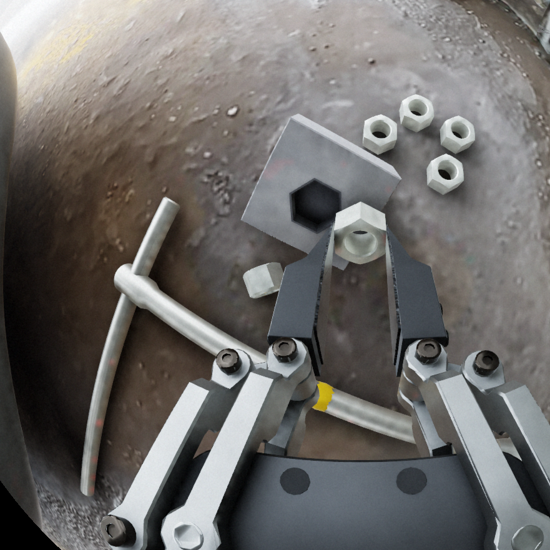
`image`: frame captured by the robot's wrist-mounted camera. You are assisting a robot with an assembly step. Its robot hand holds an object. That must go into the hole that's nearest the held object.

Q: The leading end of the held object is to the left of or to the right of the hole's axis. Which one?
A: Right
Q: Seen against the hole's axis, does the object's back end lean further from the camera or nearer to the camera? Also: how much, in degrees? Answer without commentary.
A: 13° further
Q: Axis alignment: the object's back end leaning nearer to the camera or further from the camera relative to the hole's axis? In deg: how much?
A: 13° further
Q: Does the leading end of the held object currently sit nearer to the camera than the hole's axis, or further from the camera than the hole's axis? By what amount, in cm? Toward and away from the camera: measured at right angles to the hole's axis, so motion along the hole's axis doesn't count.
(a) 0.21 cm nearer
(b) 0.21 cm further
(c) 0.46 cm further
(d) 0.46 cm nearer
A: c
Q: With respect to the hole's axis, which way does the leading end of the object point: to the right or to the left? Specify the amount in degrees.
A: 3° right
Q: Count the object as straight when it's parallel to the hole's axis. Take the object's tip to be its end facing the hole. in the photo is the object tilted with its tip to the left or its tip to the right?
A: right
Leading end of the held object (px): x=360, y=222
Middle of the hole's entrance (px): x=315, y=206
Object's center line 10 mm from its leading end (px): x=360, y=237
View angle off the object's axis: 35°
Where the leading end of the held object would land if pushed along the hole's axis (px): x=359, y=217
